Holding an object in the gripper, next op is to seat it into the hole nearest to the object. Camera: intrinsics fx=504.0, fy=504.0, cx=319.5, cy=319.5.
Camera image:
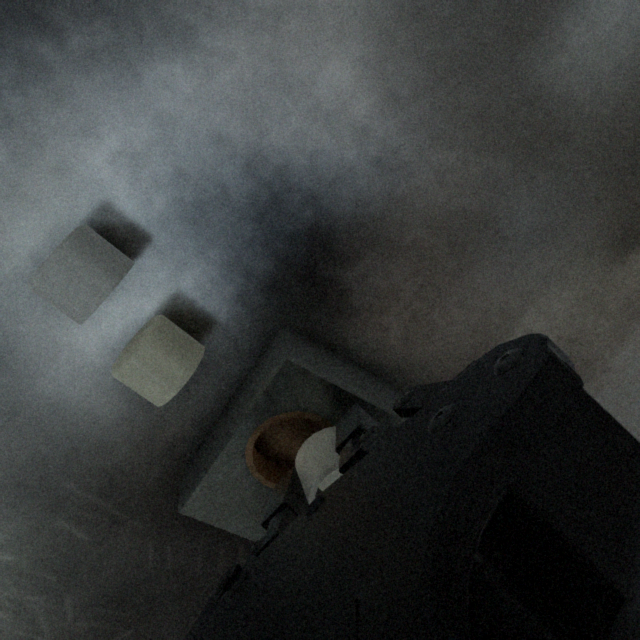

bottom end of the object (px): (330, 455)
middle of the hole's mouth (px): (294, 452)
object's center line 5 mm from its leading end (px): (336, 468)
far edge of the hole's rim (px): (301, 484)
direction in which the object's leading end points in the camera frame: [-0.27, -0.36, 0.89]
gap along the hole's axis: 0.32 cm
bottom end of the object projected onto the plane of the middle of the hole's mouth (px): (328, 447)
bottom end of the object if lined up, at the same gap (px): (295, 460)
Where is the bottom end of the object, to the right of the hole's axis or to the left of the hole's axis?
right
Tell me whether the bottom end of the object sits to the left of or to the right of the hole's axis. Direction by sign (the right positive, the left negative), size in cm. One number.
0.88
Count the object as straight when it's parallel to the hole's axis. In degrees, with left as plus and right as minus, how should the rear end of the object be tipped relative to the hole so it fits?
+8°
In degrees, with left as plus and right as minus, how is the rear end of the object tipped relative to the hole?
-8°
